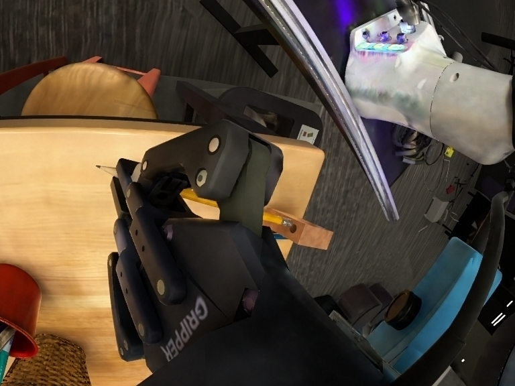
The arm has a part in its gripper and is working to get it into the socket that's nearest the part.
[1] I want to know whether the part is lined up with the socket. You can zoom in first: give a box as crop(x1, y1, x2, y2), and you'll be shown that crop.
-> crop(230, 190, 330, 290)
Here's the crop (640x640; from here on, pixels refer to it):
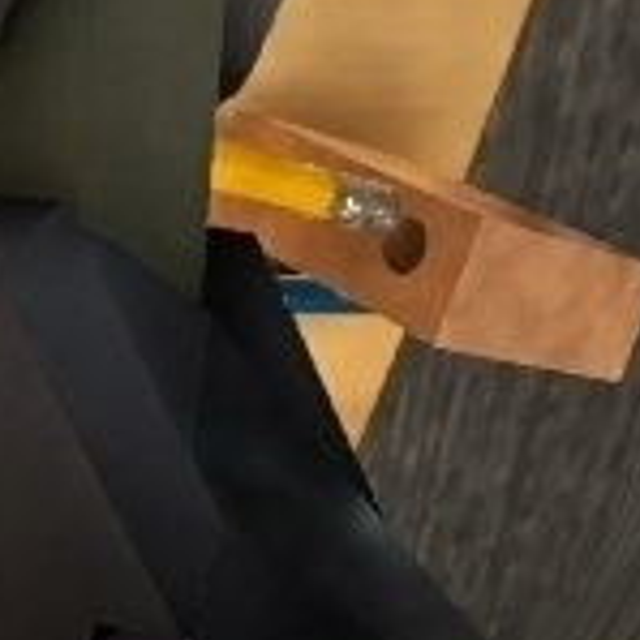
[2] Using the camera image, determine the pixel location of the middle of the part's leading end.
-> (381, 210)
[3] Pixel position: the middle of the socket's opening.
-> (405, 245)
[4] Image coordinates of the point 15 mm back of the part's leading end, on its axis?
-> (315, 192)
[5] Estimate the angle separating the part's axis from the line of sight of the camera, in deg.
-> 42
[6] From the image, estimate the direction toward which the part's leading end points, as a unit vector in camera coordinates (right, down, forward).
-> [0.73, 0.26, 0.63]
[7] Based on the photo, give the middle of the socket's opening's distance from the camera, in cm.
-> 25.7 cm
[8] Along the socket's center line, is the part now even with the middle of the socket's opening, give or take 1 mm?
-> no
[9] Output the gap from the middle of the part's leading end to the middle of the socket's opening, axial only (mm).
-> 10
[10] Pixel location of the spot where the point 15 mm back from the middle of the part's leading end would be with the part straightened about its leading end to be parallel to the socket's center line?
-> (310, 191)
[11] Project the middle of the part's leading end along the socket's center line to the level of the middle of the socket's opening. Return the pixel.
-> (425, 222)
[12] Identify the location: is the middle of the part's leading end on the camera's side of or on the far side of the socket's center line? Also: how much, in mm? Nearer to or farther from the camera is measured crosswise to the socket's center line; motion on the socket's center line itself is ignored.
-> 3 mm to the camera's side
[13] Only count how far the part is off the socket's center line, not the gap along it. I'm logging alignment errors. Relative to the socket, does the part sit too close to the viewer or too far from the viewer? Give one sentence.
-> It sits too close to the viewer.
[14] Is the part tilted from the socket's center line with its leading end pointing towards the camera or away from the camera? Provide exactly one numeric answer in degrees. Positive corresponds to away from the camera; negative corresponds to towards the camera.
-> 4
